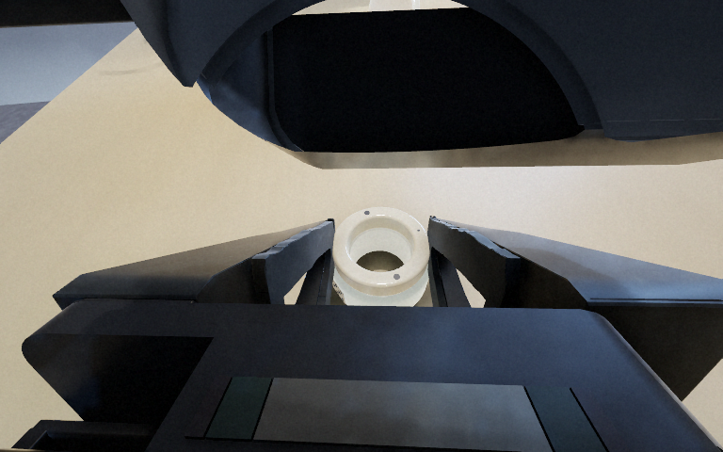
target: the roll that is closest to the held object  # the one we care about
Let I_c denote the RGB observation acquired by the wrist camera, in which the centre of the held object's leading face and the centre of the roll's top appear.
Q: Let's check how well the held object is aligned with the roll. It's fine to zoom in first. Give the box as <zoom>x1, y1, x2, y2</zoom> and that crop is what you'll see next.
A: <zoom>280, 190, 470, 380</zoom>
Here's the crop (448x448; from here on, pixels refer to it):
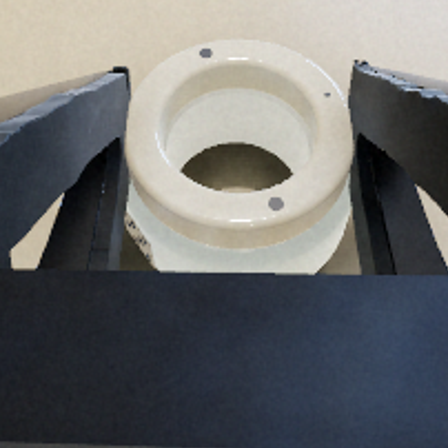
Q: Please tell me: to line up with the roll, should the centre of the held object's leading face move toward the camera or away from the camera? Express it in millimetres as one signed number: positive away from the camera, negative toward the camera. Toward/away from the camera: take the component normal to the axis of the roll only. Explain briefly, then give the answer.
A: Lower end at (237, 149), roll at (237, 149)
Gap along the axis ≈ 2.8 mm
Pushed straight on, it lands at (237, 157)
Its miss has a component of 8.4 px toward the camera
Scale that way ≈ 4.69 px/mm
Offset = 8.4 / 4.69 = 1.8 mm
=> 1.8
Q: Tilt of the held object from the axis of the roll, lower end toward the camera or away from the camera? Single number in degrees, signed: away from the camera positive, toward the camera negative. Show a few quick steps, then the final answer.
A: If it were straight, the held object would be seen about 33° from end-on
It's seen about 33° from end-on
Its back end leans 33 - 33 = 0°
=> 0
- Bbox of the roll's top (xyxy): [119, 59, 357, 263]
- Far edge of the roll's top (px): (239, 58)
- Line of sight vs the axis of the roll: 33°
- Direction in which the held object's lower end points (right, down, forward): [0.05, 0.63, 0.78]
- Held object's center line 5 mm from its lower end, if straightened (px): (238, 132)
